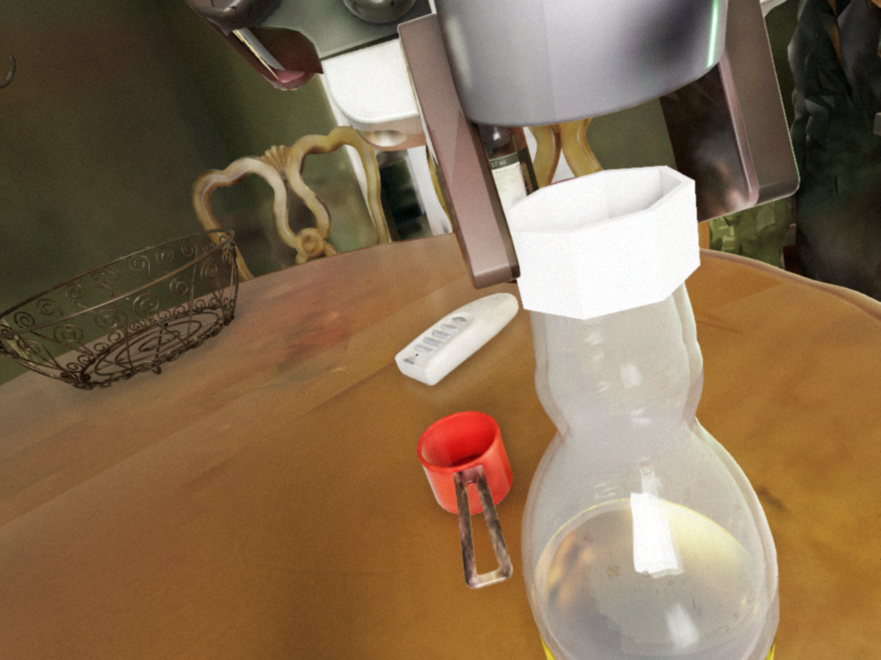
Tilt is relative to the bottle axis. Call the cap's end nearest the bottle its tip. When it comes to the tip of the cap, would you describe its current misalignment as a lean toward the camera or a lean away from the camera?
Away
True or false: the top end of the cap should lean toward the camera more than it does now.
False
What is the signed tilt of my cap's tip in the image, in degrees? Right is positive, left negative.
-4°
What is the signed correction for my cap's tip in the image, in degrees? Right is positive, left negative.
4°
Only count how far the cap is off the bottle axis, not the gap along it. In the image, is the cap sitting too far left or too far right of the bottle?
Right
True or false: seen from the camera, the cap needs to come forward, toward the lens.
False
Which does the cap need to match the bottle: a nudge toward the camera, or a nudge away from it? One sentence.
It needs a nudge away from the camera.
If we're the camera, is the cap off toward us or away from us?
toward us
